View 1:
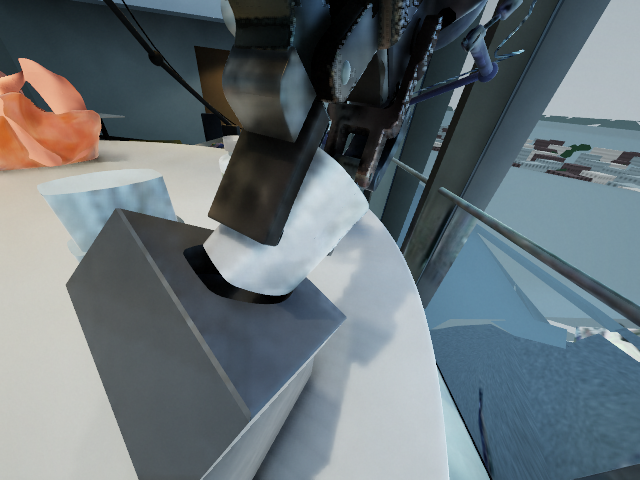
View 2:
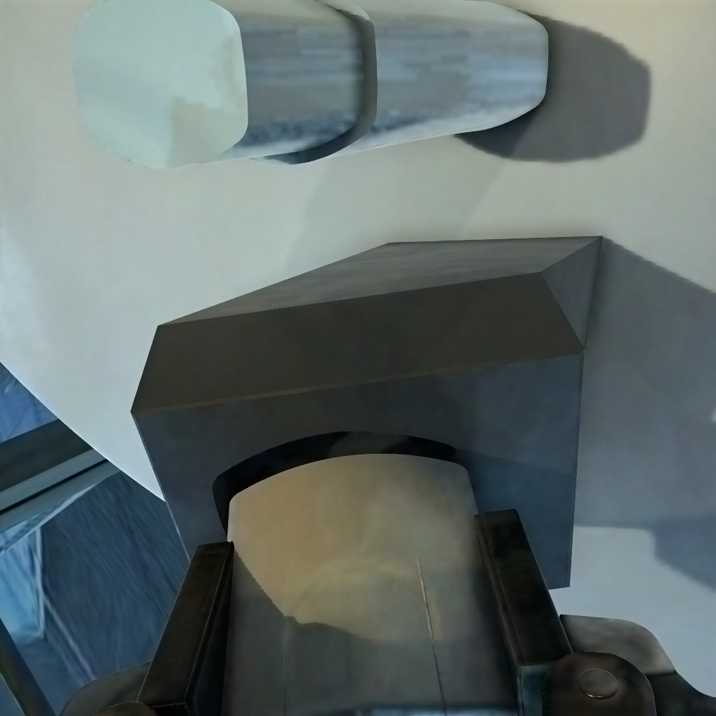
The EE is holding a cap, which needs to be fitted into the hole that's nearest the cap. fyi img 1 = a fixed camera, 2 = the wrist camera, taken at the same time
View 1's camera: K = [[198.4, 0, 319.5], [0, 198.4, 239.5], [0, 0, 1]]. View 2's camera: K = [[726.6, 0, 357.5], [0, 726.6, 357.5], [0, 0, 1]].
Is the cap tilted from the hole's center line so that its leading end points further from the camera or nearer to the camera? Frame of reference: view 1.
Further
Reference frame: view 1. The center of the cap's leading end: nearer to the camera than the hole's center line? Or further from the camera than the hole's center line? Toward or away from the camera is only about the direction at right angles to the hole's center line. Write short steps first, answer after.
View 1: leading end at (259, 265), hole at (251, 271)
View 2: leading end at (352, 509), hole at (340, 498)
Let g be the gap along the axis, d the offset away from view 1's camera, and s the offset to the right in view 1
s ≈ 1.2 mm
In view 1 it looks 3.5 mm out along the axis: 0.91 g + 0.41 d = 3.5
In view 2 it looks 2.1 mm across the axis (right is positive): 0.81 d + 0.58 s = 2.1
Solving: g = 3.1 mm, d = 1.7 mm
Answer: Further
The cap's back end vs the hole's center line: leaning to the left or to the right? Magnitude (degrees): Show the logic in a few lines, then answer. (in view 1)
Leading end at (259, 265)
30 mm back along its center line: (310, 209)
If it were straight, that would be at (306, 205)
The difference has a component of 5.5 px to the right
At about 2.68 px/mm, that's 5.5 / 2.68 = 2.1 mm
Its back end leans asin(2.1 / 30) = 4° that way, so its leading end points to the left
Answer: Right, 4 degrees
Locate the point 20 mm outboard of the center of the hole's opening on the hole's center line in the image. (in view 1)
(282, 231)
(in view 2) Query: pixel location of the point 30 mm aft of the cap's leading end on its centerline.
(364, 660)
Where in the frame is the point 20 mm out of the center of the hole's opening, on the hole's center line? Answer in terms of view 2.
(345, 583)
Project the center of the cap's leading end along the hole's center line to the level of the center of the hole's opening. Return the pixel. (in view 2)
(351, 498)
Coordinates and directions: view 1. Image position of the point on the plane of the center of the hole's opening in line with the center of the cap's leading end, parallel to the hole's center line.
(255, 271)
